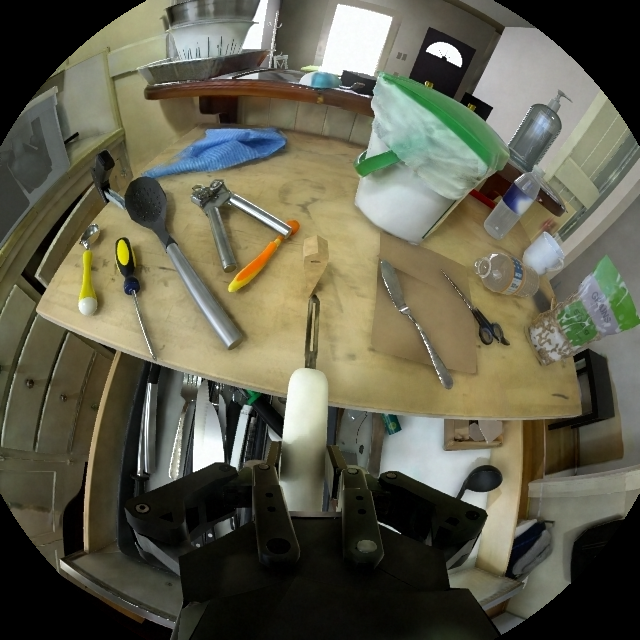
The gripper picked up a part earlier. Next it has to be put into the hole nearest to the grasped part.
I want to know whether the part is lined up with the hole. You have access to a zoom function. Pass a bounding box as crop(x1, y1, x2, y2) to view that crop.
crop(260, 200, 380, 320)
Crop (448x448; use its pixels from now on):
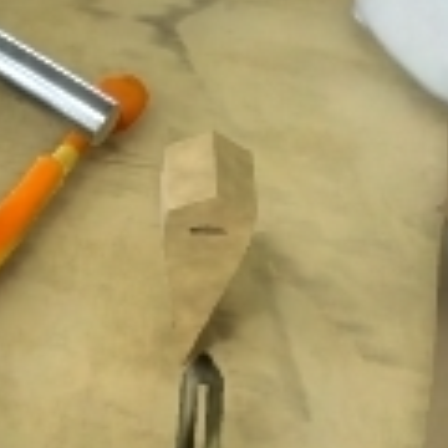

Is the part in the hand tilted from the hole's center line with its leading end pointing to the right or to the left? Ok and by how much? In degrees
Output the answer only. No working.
right, 5.8°

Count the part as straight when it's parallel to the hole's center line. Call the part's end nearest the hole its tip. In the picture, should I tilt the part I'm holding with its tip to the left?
Yes

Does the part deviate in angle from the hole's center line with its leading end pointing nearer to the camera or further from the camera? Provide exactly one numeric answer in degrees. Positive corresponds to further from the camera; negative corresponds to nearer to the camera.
4.6

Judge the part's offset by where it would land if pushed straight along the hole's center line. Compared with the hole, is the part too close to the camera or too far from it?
Too close

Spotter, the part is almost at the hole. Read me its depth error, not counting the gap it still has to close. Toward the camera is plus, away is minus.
+4.9 mm

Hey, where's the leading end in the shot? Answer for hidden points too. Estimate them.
(205, 352)

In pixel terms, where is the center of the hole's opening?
(209, 229)

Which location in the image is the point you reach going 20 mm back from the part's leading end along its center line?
(198, 424)

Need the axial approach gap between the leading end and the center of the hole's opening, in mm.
41.4 mm

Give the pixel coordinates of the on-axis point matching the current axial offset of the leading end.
(215, 363)
